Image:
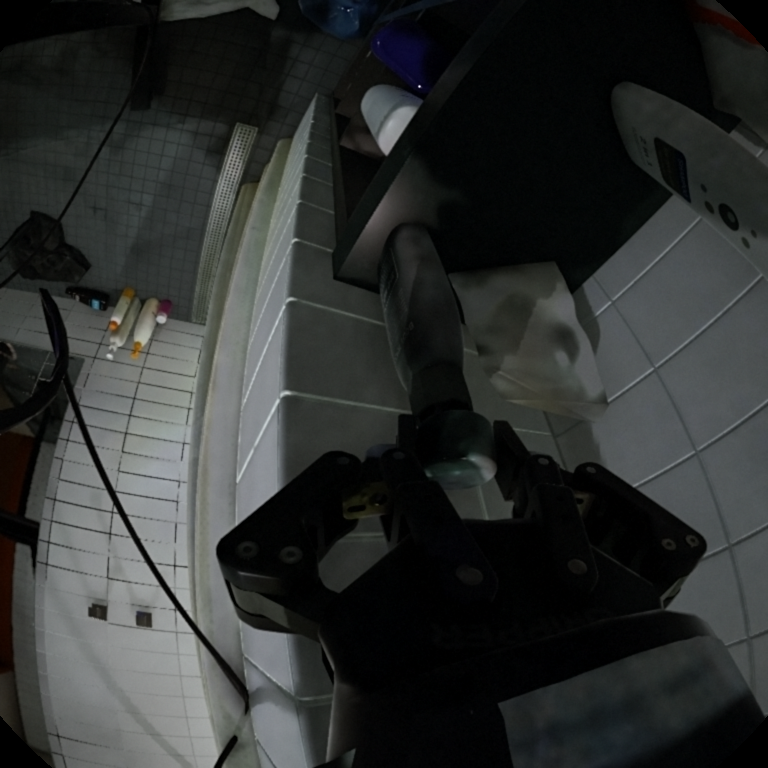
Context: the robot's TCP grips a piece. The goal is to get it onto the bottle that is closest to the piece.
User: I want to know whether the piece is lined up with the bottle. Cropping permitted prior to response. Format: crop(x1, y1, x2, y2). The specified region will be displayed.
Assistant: crop(340, 330, 510, 500)
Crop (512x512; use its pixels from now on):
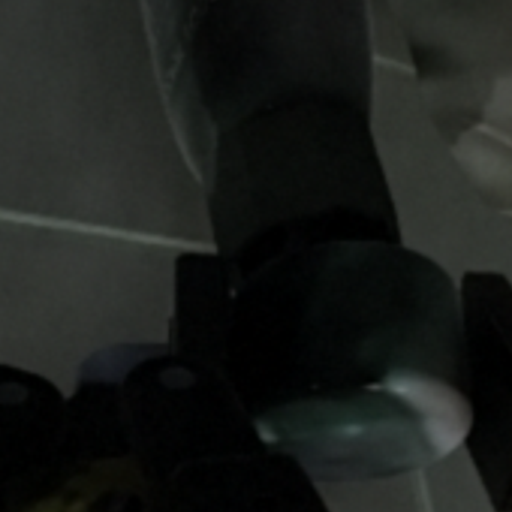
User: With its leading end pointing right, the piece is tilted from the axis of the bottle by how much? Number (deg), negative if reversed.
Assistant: 9.4
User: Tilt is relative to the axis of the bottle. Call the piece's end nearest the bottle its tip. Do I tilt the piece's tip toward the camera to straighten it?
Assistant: Yes.
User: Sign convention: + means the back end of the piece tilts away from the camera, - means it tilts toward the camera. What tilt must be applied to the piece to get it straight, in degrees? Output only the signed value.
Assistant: +7.4
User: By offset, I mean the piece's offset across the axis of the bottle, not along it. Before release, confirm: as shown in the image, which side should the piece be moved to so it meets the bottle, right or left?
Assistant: Left
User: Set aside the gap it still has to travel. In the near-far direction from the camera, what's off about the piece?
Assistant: It's too near the camera.
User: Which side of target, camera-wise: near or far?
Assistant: Near.
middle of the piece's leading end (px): (343, 301)
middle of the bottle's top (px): (315, 257)
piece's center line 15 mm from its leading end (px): (349, 389)
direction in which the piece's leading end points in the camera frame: [0.05, -0.78, 0.62]
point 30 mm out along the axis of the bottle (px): (358, 428)
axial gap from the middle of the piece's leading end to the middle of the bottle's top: 11.2 mm
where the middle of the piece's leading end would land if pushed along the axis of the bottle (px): (327, 239)
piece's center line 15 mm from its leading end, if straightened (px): (366, 391)
